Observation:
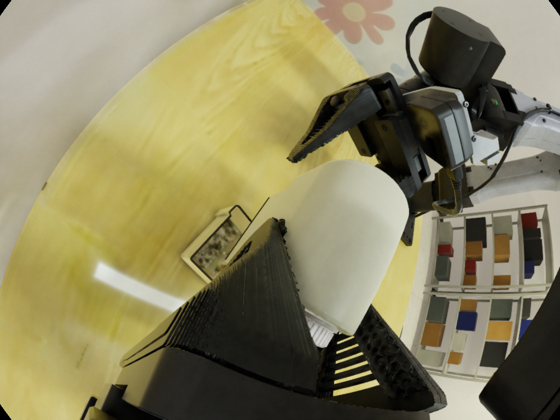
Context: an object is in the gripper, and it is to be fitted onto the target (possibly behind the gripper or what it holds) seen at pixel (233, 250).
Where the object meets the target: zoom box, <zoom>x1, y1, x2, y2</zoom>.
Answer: <zoom>200, 70, 520, 390</zoom>
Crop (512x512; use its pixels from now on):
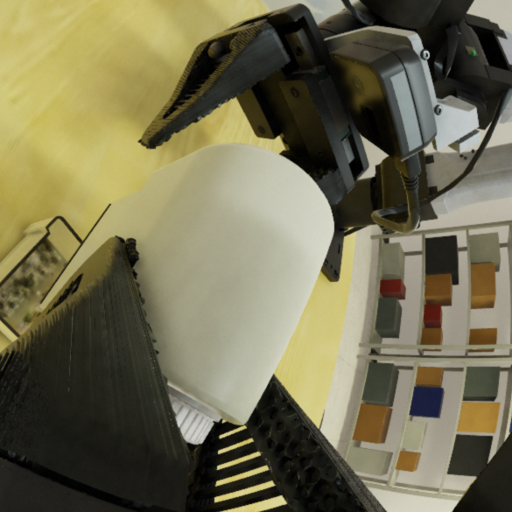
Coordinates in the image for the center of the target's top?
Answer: (53, 289)
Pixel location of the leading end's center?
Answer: (123, 289)
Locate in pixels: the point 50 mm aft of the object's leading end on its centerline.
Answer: (199, 295)
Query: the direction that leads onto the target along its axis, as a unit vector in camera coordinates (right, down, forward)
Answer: [-0.62, 0.10, 0.78]
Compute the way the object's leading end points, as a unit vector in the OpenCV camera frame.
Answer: [-0.42, 0.12, 0.90]
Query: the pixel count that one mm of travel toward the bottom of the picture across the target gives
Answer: 2.1
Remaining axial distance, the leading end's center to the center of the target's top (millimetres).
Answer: 42 mm
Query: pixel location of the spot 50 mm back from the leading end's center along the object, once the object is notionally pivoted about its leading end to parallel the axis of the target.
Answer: (228, 293)
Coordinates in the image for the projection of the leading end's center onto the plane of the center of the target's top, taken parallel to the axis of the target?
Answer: (70, 285)
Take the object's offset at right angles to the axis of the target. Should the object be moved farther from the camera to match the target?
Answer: No
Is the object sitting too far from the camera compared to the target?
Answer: Yes
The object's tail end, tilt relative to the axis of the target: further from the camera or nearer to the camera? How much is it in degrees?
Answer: Nearer, 13°
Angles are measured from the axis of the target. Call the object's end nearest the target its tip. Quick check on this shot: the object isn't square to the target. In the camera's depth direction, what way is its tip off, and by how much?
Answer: Away from the camera, 13°
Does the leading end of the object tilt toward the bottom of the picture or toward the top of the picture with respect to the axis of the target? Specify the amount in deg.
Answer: Up, 1°
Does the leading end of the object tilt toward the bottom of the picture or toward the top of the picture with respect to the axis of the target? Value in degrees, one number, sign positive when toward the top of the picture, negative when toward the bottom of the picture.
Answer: 1
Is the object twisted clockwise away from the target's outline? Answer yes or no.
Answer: No
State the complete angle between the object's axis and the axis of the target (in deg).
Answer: 13°
